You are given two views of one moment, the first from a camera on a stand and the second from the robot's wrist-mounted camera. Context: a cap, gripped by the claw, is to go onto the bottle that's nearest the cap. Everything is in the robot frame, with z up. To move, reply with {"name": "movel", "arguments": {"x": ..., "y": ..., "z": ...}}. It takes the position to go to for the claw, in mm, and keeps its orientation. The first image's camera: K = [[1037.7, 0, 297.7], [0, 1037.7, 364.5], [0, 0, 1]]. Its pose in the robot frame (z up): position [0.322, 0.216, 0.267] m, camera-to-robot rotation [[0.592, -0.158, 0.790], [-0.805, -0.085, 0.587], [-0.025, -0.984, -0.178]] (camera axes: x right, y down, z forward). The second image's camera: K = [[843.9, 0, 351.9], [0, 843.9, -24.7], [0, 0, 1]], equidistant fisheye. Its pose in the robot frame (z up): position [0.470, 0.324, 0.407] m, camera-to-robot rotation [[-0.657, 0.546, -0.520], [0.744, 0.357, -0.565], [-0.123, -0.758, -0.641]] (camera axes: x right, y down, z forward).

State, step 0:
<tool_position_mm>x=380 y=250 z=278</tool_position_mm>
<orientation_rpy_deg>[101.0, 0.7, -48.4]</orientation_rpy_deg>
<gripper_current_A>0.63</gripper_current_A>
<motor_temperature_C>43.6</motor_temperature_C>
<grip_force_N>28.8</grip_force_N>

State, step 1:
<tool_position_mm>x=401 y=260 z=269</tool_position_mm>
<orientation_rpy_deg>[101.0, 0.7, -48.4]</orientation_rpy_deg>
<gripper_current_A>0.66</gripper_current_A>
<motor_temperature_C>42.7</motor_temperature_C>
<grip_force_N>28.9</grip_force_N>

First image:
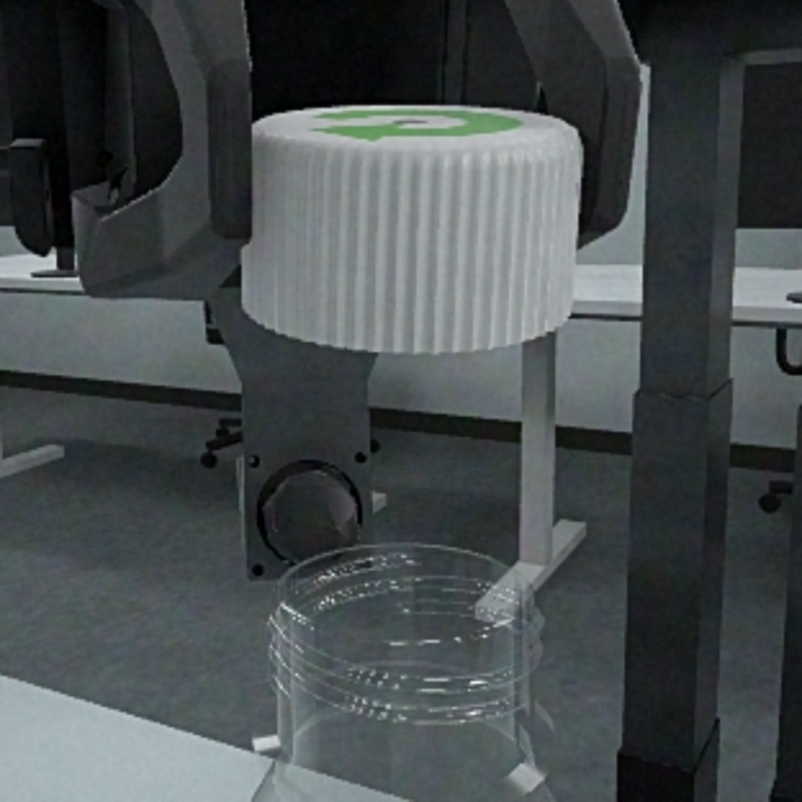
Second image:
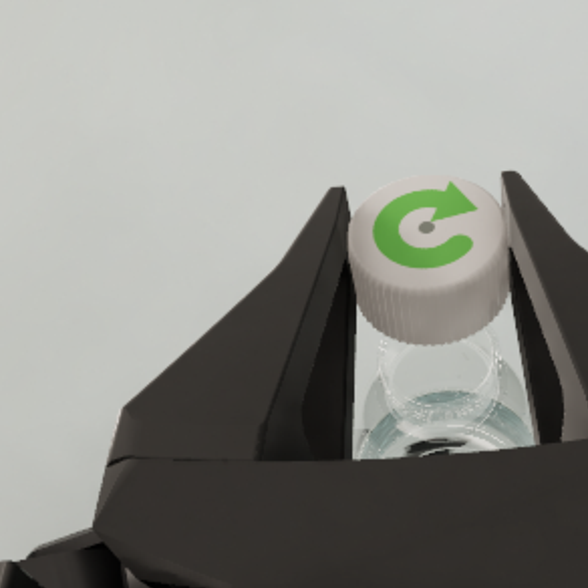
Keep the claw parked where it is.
{"name": "movel", "arguments": {"x": 401, "y": 260, "z": 269}}
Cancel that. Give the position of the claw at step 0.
x=380 y=250 z=278
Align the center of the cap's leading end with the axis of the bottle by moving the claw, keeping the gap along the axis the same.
{"name": "movel", "arguments": {"x": 403, "y": 262, "z": 269}}
